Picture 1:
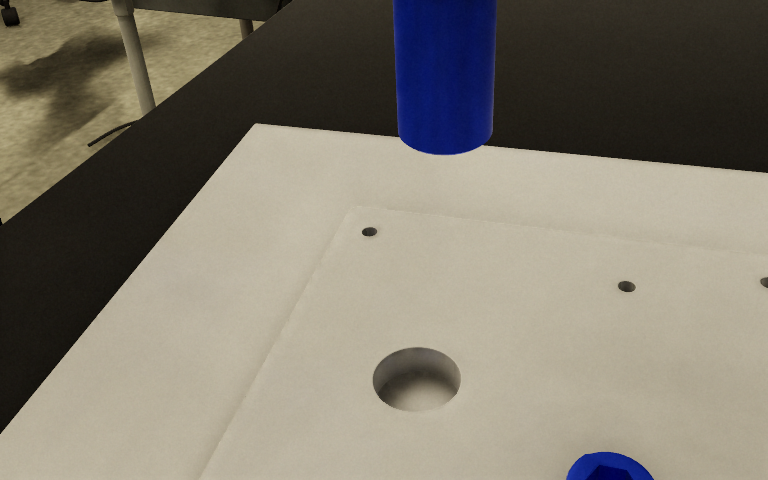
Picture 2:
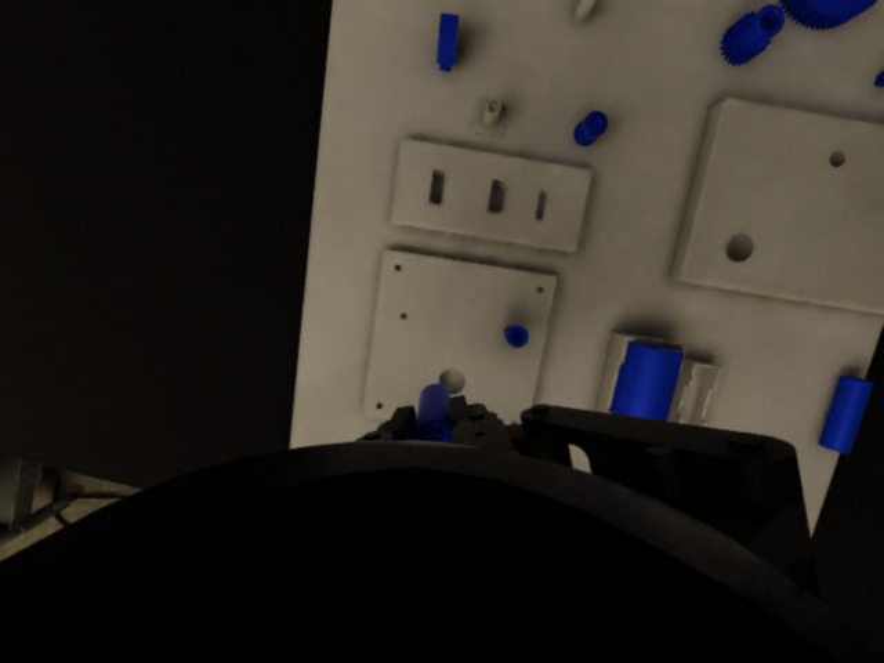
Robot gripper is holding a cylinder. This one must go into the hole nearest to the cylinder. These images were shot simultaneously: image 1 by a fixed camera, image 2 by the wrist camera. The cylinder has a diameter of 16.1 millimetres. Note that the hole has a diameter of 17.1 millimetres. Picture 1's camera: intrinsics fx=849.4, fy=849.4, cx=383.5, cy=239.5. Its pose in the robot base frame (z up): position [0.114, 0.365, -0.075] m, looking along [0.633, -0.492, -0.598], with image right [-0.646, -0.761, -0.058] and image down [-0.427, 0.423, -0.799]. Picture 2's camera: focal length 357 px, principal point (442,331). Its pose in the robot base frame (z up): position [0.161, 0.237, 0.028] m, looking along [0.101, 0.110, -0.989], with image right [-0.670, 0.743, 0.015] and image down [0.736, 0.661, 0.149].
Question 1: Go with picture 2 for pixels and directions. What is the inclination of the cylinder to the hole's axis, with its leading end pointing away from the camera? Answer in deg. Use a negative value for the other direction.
+1
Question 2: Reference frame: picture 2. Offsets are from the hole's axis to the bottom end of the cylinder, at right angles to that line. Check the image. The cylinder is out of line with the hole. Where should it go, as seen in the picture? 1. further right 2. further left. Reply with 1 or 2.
1
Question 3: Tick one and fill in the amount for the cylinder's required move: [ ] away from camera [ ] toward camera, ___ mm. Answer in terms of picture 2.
Away from camera, 6.2 mm
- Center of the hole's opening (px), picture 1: (416,377)
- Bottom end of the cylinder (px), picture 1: (445,132)
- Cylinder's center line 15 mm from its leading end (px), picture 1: (444,50)
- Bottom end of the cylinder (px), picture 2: (435,398)
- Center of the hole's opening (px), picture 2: (452,381)
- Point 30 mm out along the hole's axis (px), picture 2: (454,396)
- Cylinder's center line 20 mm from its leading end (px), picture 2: (435,412)
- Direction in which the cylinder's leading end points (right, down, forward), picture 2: [-0.02, -0.14, 0.99]
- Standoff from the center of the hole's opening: 49.2 mm
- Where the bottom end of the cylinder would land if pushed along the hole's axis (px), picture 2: (435,373)
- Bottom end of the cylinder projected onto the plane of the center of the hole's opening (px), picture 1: (448,341)
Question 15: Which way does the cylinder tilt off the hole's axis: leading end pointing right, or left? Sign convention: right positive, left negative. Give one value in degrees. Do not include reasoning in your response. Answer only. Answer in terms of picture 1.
-1
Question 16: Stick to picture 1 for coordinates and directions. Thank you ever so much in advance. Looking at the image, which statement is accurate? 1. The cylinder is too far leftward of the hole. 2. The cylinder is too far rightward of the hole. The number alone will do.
2
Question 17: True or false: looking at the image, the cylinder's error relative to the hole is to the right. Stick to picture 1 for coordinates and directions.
True
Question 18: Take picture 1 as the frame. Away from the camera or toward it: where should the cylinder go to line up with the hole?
Toward it
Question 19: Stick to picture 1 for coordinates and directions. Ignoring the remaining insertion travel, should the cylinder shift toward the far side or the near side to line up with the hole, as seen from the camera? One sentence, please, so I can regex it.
It should shift toward the near side.
